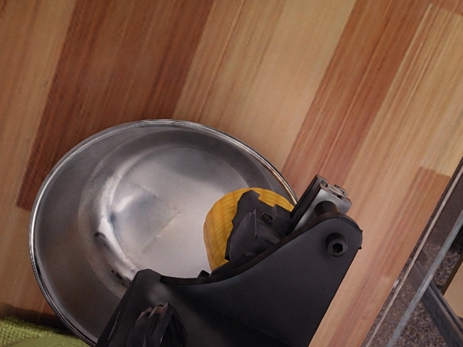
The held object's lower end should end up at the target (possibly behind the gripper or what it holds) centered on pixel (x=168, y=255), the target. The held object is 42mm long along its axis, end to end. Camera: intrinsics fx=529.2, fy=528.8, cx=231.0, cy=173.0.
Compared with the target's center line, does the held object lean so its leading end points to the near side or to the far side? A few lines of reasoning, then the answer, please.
If it were straight, the held object would be seen about 21° from end-on
It's seen about 26° from end-on
Its rear end leans 26 - 21 = 5° to the far side, so its leading end points to the near side
Final answer: Near side

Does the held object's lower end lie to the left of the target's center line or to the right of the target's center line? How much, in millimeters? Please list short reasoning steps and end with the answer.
Leading end at (252, 234), target at (168, 255)
Gap along the axis ≈ 1.7 mm
Pushed straight in, it lands at (252, 232)
Its miss has a component of 76.7 px right
Scale that way ≈ 2.42 px/mm
Offset = 76.7 / 2.42 = 31.7 mm
Final answer: Right, 31.7 mm

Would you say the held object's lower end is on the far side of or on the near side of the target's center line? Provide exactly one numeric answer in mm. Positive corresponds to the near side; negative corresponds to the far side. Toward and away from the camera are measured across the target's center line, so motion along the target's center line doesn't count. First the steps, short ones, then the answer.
Leading end at (252, 234), target at (168, 255)
Gap along the axis ≈ 1.7 mm
Pushed straight in, it lands at (252, 232)
Its miss has a component of 41.6 px to the near side
Scale that way ≈ 2.24 px/mm
Offset = 41.6 / 2.24 = 18.6 mm
Final answer: 18.6

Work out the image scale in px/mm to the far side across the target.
2.2

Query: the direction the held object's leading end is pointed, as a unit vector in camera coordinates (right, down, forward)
[0.05, -0.34, 0.94]

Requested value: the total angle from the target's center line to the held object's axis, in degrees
5°

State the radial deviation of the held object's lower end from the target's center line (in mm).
36.8 mm
